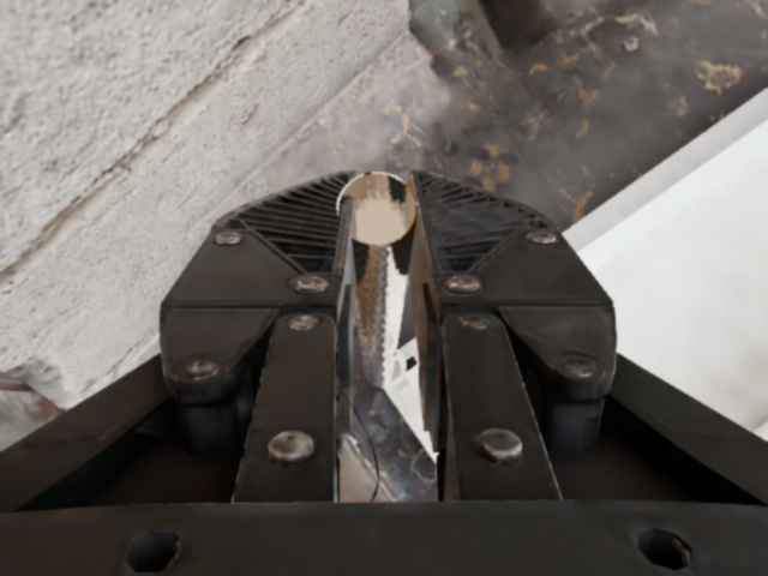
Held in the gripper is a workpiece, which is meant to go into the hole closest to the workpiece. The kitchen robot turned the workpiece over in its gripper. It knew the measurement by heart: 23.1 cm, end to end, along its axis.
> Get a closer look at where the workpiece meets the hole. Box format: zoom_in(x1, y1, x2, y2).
zoom_in(310, 320, 430, 440)
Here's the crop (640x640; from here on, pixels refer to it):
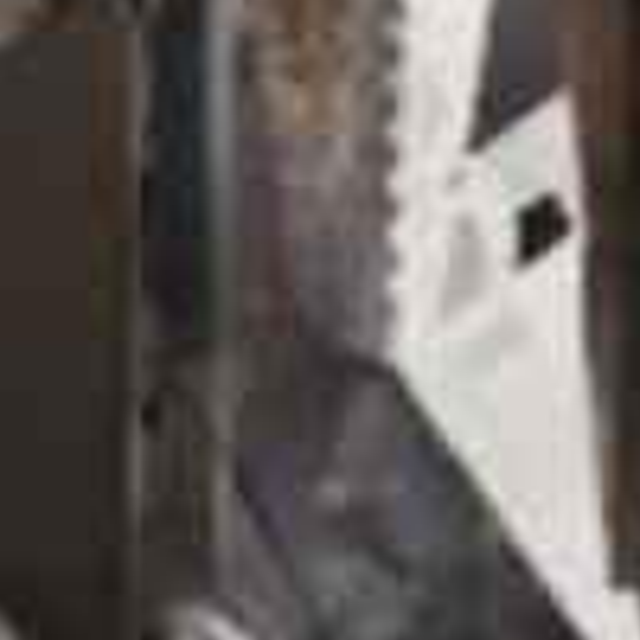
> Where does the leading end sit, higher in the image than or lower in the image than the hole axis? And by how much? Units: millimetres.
3.9 mm lower
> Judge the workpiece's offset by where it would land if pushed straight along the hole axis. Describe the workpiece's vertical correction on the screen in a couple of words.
Move it up
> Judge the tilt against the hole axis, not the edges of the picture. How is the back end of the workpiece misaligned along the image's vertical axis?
Tilted up
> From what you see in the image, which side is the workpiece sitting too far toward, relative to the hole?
The left
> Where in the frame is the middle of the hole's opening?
(418, 241)
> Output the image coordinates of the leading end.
(369, 276)
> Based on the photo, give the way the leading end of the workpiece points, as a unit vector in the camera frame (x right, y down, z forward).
[-0.01, 0.26, 0.96]
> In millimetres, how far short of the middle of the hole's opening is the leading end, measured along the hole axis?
Hard to tell from nearly end-on: probably 0 to 22 mm. A look from the side would settle it.
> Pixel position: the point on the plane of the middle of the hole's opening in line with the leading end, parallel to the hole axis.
(369, 279)
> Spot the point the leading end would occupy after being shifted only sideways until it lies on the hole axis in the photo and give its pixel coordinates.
(418, 237)
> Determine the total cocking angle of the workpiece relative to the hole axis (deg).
4
